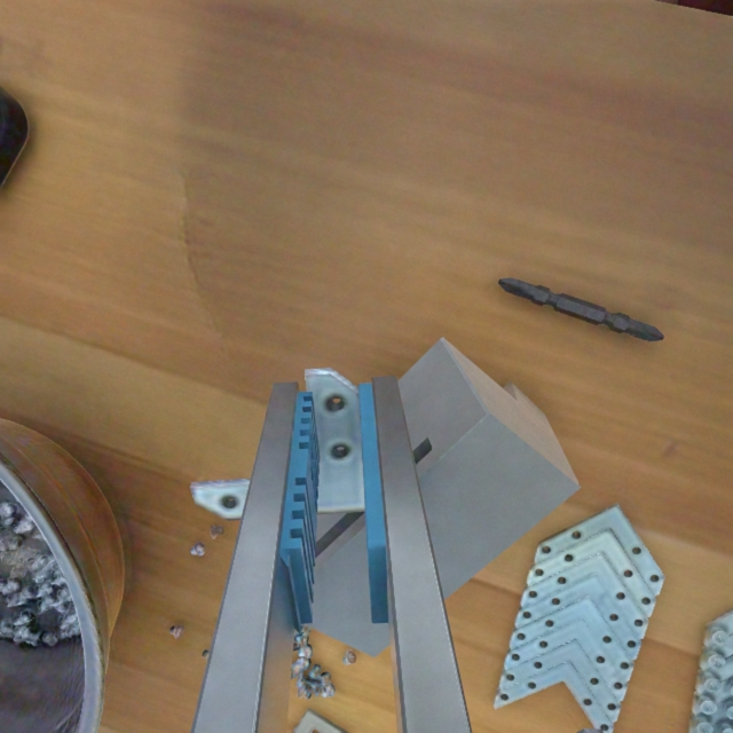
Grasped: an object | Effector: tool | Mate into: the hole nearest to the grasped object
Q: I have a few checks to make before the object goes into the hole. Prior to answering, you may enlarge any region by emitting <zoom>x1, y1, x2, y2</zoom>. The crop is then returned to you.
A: <zoom>120, 330, 520, 730</zoom>
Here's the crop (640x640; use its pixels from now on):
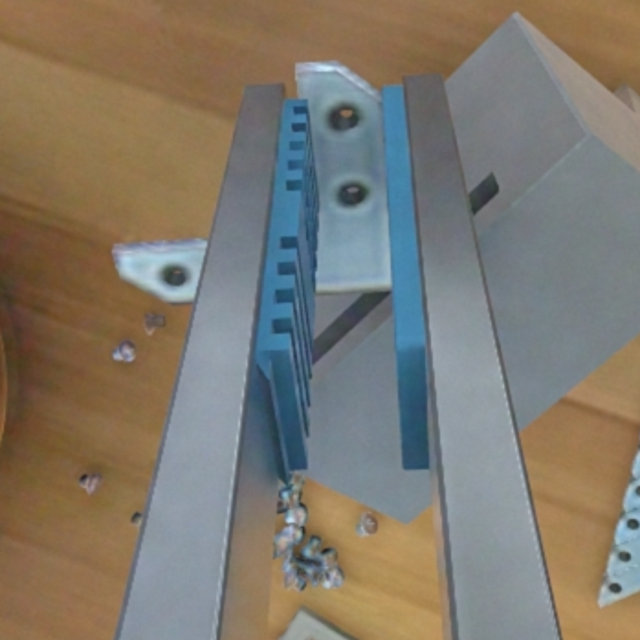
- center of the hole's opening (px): [388, 281]
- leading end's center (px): [400, 286]
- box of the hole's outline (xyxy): [290, 171, 500, 385]
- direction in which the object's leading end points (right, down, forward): [0.73, 0.55, 0.40]
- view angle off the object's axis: 58 deg
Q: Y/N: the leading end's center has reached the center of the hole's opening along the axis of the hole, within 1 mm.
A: yes
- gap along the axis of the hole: 0.6 mm
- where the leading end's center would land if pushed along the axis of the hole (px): [403, 288]
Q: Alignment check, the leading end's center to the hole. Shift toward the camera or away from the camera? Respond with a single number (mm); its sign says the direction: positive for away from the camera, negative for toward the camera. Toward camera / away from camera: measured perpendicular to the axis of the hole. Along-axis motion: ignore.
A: +5.0
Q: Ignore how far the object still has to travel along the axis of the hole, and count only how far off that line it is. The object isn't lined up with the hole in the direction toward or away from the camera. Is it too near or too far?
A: Too near
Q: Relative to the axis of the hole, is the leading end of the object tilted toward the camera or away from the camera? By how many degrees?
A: 0 deg
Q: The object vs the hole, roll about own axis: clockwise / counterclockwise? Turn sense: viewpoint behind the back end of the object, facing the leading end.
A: clockwise
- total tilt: 1 deg
